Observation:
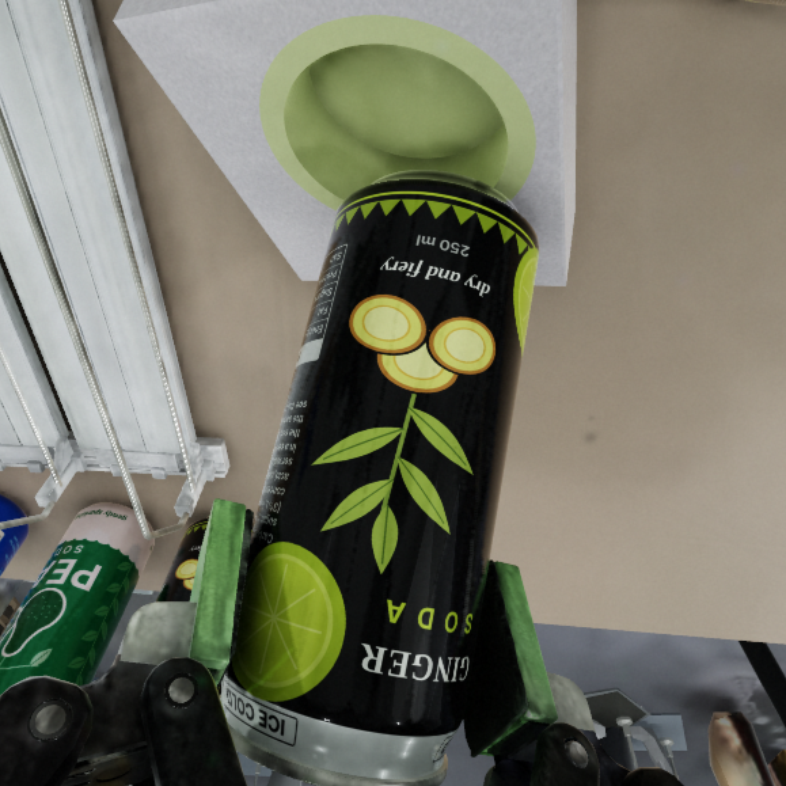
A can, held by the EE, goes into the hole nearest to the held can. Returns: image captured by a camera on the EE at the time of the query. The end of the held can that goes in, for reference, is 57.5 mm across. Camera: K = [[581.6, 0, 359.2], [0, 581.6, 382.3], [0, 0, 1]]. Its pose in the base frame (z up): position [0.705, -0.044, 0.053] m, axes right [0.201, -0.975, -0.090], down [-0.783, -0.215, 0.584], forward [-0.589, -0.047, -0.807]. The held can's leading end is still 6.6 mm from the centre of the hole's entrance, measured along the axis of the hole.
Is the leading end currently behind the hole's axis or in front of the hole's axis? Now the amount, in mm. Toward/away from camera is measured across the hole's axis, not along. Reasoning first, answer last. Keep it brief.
Leading end at x=439, y=219, hole at x=393, y=146
Gap along the axis ≈ 6.6 mm
Pushed straight in, it lands at x=443, y=200
Its miss has a component of 41.5 px away from the viewer
Scale that way ≈ 2.5 px/mm
Offset = 41.5 / 2.5 = 16.6 mm
Answer: behind, 16.6 mm

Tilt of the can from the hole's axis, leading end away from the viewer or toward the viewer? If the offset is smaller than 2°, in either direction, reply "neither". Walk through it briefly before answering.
If it were straight, the can would be seen about 53° from end-on
It's seen about 59° from end-on
Its back end leans 59 - 53 = 6° away from the viewer, so its leading end points toward the viewer
Answer: toward

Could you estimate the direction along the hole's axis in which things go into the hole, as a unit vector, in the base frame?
[0.56, -0.04, -0.83]

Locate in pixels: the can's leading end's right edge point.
x=520, y=237

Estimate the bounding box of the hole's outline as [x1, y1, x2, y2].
[284, 44, 507, 218]

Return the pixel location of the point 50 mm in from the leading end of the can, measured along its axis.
x=403, y=384

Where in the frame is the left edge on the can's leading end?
x=358, y=201

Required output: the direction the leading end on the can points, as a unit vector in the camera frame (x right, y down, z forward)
[0.22, -0.94, 0.25]

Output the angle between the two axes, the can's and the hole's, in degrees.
6°
